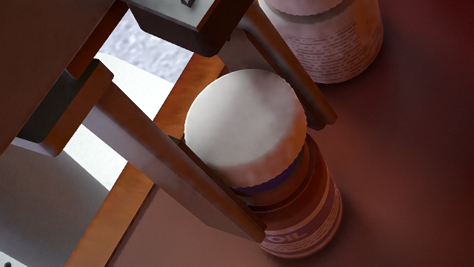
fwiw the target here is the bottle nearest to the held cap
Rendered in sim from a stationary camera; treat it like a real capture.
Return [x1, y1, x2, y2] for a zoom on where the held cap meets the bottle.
[130, 20, 350, 240]
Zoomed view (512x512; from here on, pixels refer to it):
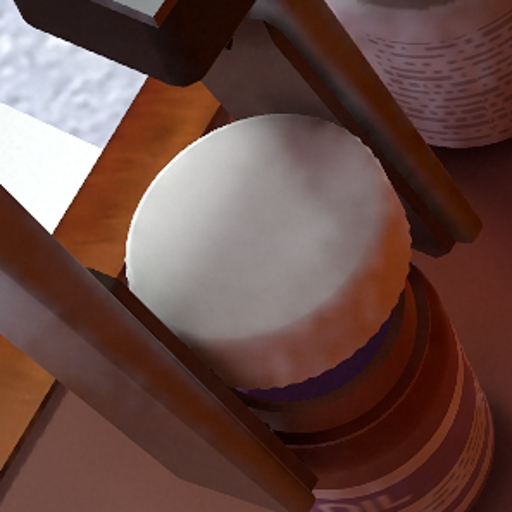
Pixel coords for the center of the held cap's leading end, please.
(279, 268)
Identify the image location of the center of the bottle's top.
(292, 304)
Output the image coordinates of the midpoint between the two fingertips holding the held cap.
(328, 349)
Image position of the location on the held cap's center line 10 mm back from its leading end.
(254, 228)
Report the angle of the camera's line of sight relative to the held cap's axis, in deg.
37.7
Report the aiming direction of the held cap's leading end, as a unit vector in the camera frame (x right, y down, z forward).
[0.34, 0.52, 0.79]
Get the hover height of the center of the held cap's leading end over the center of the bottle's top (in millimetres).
7
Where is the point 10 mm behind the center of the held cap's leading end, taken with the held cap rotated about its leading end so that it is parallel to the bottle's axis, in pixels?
(262, 240)
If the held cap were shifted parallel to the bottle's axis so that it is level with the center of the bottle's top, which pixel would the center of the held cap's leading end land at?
(290, 286)
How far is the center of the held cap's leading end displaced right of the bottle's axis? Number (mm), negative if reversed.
0
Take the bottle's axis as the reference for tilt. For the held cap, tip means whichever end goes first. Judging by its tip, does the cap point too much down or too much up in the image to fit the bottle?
down
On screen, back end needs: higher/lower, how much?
Lower, 10.8°
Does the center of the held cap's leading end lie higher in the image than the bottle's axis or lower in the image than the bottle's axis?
higher
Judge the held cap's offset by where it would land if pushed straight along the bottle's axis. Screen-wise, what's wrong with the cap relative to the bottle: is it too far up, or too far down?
It's too far up on the screen.
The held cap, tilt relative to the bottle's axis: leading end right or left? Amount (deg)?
6.4° right
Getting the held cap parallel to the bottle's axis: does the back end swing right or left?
right
